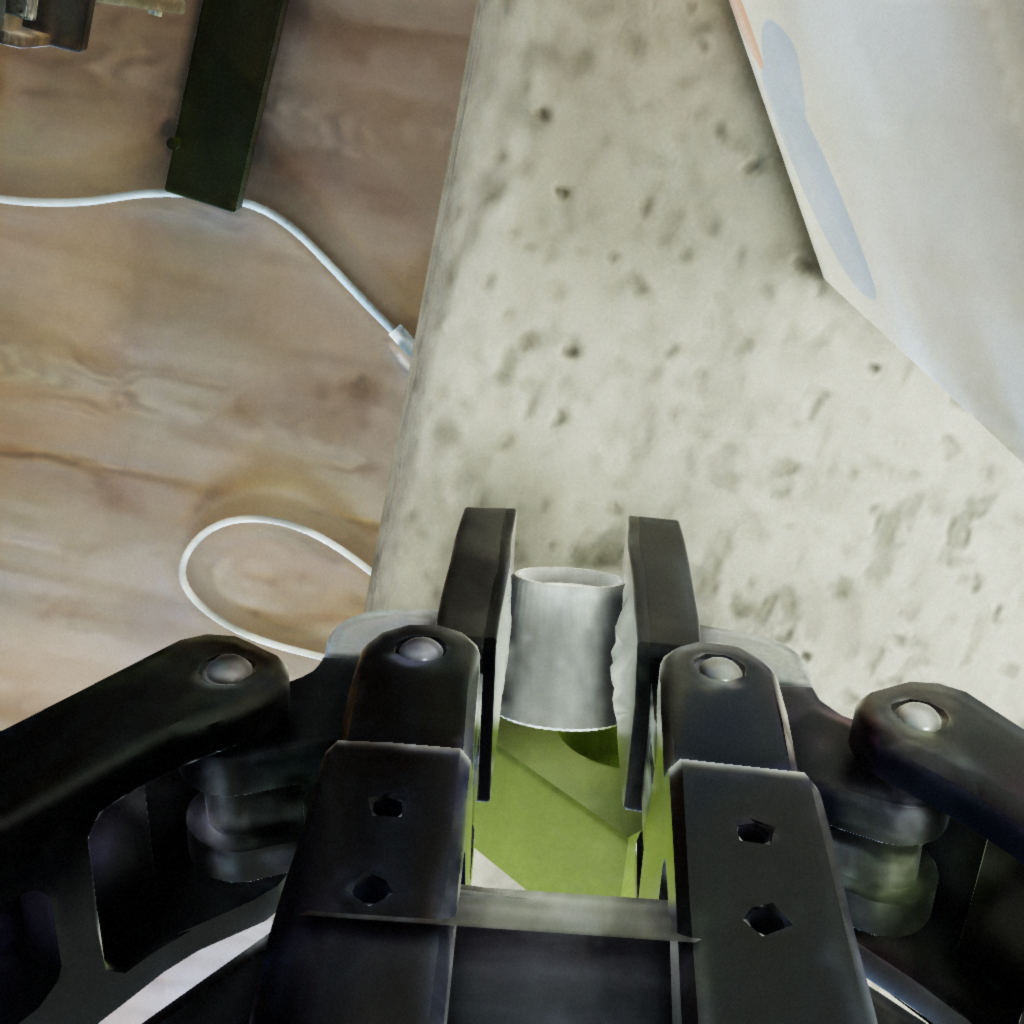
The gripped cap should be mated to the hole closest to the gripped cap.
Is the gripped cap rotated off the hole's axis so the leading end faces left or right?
Right
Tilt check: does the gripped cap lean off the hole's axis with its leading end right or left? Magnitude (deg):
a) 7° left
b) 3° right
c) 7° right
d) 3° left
b
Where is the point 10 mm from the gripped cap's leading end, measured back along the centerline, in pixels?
[564, 637]
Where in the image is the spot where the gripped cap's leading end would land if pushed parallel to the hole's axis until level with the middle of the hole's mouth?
[554, 763]
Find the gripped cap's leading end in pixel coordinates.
[559, 712]
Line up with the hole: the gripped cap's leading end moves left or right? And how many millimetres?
9.4 mm right
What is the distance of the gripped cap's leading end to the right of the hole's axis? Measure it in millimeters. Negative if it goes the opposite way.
-9.4
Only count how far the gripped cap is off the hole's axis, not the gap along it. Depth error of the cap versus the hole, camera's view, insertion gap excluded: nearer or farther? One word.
nearer
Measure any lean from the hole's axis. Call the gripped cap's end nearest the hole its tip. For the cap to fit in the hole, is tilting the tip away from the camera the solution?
Yes
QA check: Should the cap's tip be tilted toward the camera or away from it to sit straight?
The tip should be tilted 15° away from the camera.
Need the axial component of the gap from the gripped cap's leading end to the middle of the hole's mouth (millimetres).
7.9
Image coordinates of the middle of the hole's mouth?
[628, 729]
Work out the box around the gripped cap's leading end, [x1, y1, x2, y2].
[490, 693, 629, 733]
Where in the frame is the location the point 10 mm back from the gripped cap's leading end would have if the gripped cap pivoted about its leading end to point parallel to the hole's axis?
[566, 644]
